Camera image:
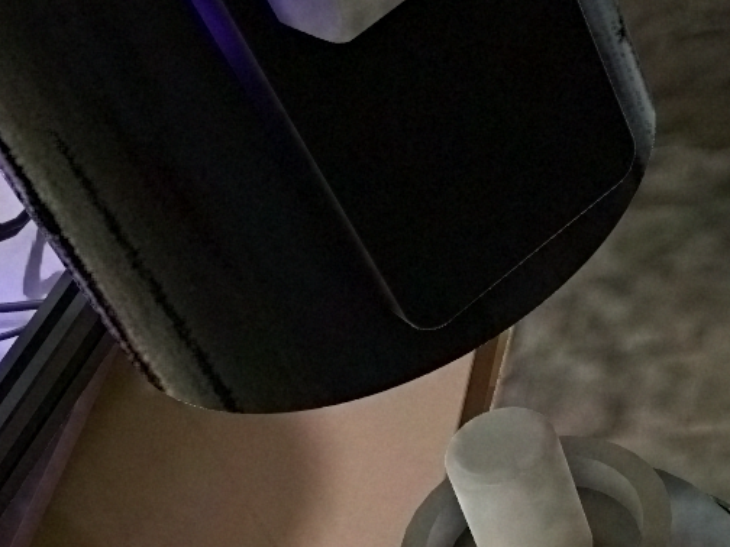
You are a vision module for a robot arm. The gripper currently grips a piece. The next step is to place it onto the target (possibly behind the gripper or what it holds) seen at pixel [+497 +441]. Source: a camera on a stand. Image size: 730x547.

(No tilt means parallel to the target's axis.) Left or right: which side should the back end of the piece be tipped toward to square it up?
Right

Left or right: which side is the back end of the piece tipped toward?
Left
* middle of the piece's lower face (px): (371, 199)

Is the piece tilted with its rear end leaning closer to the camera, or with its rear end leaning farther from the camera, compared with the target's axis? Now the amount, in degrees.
closer, 1.4 deg

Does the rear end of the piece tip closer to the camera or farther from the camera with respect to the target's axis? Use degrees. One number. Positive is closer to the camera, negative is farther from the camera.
1.4
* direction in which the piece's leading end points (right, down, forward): [0.42, 0.66, 0.62]
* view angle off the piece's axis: 57.2 deg
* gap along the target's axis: 33.2 mm

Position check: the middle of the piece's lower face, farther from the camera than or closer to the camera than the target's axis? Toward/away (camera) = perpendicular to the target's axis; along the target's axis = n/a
closer
